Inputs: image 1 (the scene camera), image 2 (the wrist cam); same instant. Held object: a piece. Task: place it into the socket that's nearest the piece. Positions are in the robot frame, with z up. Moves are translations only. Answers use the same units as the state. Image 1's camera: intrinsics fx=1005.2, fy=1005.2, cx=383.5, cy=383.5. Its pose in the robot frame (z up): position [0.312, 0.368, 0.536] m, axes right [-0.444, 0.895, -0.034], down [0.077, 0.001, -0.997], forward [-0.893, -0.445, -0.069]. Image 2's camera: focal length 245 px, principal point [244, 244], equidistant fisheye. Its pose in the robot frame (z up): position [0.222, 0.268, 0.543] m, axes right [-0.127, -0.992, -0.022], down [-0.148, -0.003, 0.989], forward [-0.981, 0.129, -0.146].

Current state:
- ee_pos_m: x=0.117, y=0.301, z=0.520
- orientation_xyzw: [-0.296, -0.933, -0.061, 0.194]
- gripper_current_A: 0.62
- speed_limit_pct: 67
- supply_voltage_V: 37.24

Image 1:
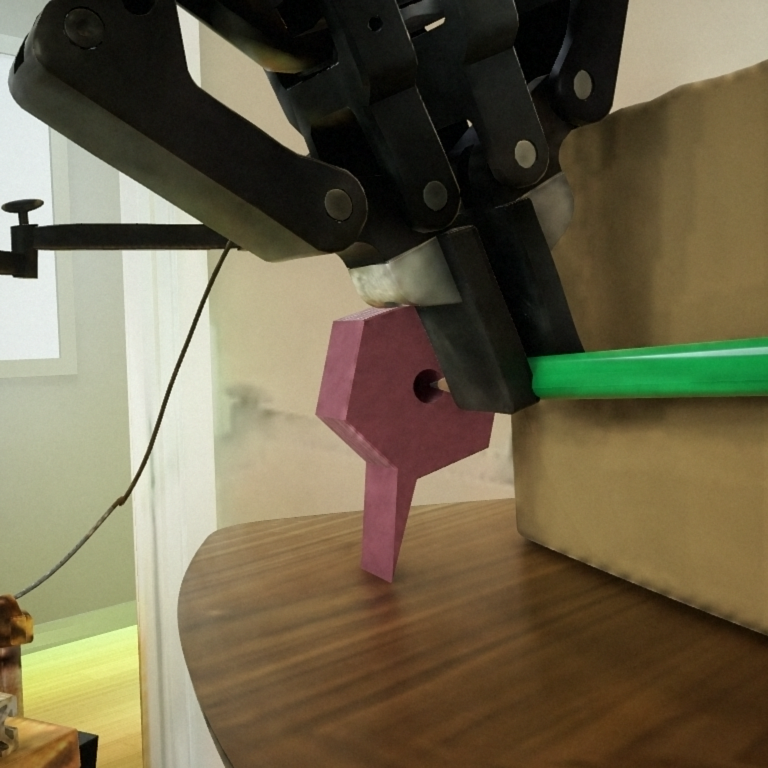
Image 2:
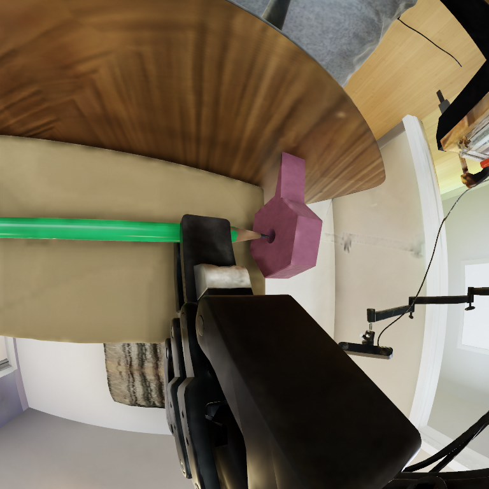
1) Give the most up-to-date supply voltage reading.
37.24 V
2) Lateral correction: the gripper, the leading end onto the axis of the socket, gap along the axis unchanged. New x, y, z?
x=0.117, y=0.301, z=0.520
